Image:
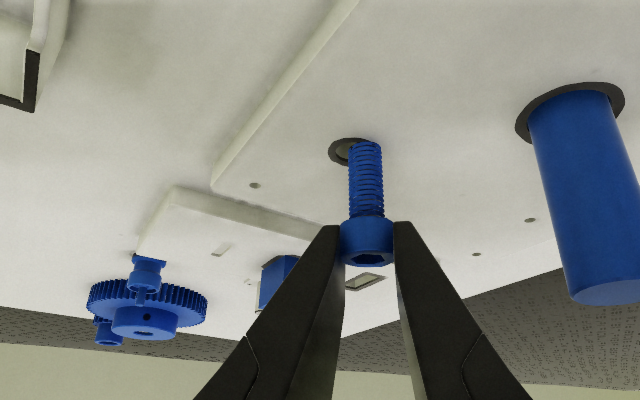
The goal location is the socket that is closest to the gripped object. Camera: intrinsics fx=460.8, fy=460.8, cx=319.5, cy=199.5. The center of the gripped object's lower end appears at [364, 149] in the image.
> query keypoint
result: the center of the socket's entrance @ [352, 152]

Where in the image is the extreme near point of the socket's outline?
[352, 142]
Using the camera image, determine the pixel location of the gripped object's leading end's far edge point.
[364, 158]
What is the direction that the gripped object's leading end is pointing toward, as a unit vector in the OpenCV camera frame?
[0.01, -0.91, 0.42]
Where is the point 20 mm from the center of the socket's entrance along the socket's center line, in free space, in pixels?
[353, 223]
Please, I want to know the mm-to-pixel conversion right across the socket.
4.0
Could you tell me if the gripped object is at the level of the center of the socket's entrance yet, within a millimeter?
yes
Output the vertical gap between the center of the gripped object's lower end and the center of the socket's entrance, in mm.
0.7 mm
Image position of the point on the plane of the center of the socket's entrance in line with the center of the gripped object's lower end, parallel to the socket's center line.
[364, 147]
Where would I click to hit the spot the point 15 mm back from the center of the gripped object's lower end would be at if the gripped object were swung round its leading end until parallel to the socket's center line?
[366, 203]
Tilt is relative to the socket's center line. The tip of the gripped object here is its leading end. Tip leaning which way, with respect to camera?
Toward the camera.
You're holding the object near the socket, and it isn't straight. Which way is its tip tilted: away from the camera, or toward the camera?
toward
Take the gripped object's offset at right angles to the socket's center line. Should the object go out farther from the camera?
Yes
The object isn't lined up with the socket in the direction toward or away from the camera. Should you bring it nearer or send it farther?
Farther
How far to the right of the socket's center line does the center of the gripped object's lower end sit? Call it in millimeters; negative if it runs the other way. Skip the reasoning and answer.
3.0
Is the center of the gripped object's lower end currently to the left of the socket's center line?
no
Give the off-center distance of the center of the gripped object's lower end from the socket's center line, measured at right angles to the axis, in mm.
3.6 mm
